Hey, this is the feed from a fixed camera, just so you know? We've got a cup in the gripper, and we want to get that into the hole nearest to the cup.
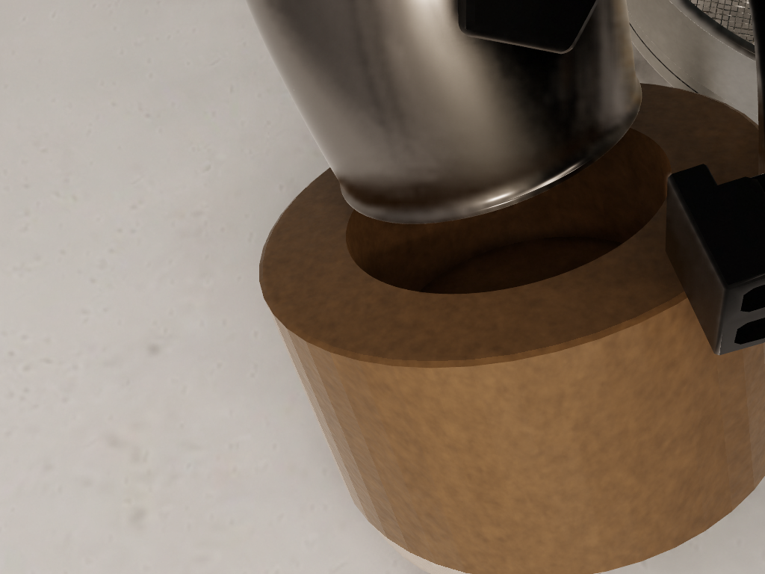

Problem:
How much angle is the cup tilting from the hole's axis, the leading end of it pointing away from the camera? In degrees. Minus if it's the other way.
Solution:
0

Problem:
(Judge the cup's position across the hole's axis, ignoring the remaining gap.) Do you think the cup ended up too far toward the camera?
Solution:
No
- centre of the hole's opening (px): (501, 195)
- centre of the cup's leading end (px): (485, 135)
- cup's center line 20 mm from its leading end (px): (458, 55)
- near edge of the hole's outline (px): (523, 285)
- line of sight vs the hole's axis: 61°
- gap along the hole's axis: 13.8 mm
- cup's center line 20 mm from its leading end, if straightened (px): (465, 53)
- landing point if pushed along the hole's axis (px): (498, 188)
